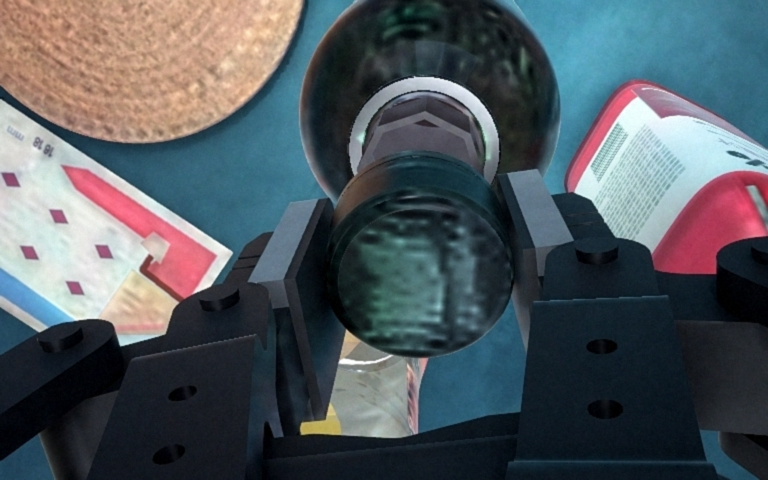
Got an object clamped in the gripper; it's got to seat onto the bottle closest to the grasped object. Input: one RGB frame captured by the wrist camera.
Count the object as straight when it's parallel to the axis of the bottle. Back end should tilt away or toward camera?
toward
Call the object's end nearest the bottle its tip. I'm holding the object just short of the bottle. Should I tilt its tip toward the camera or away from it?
Away from the camera.
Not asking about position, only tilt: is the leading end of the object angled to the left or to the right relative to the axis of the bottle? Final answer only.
left
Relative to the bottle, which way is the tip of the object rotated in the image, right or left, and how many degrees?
Left, 3 degrees
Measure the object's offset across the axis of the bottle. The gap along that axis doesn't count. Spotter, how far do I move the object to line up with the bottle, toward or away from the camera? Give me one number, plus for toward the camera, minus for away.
+4.6 mm
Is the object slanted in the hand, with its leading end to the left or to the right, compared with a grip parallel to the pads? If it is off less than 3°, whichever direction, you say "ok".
ok
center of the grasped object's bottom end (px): [417, 230]
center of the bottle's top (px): [420, 174]
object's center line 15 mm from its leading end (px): [418, 271]
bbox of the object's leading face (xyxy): [332, 149, 504, 305]
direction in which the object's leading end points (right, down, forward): [0.03, -0.43, 0.90]
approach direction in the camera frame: [0.08, -0.35, 0.93]
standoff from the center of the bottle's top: 17.9 mm
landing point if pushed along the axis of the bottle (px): [421, 198]
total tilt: 5°
